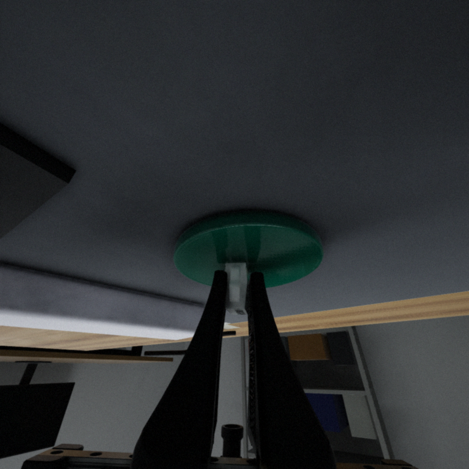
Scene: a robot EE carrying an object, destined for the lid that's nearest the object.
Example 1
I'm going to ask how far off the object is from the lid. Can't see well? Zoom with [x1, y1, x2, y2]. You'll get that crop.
[120, 100, 410, 390]
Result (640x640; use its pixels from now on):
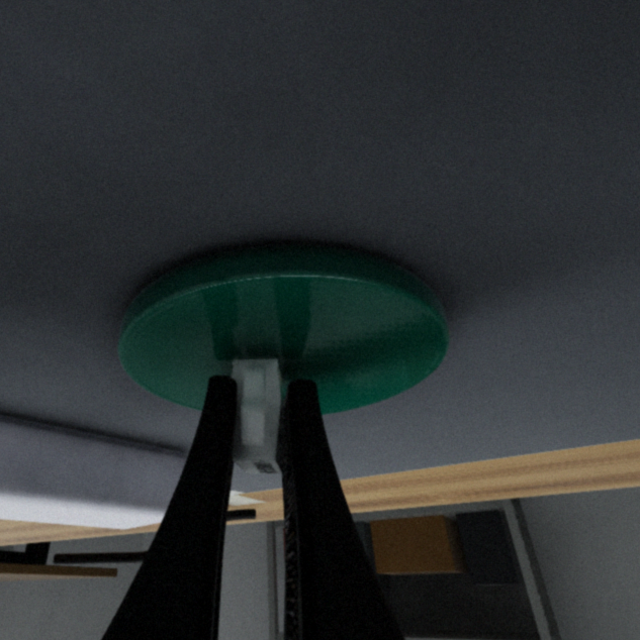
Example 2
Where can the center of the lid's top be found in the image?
[281, 367]
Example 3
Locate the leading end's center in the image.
[260, 373]
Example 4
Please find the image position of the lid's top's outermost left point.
[123, 371]
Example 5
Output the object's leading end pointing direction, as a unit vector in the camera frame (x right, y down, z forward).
[-0.01, -0.88, 0.48]
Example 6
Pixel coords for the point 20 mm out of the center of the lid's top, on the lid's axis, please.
[285, 441]
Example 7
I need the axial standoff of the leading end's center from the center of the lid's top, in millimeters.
1.4
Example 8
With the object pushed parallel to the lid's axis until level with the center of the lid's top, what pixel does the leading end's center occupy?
[260, 368]
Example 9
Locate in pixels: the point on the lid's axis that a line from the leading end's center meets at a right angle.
[281, 372]
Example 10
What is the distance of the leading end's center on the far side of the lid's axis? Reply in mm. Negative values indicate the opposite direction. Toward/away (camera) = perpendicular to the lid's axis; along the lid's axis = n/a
0.5
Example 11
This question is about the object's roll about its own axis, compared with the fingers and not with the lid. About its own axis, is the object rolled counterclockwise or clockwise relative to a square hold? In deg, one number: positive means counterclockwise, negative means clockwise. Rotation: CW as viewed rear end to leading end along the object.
9
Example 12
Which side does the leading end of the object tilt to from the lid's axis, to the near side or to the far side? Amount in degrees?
5° to the near side
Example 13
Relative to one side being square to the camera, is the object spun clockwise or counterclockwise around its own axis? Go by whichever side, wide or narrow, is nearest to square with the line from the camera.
Counterclockwise
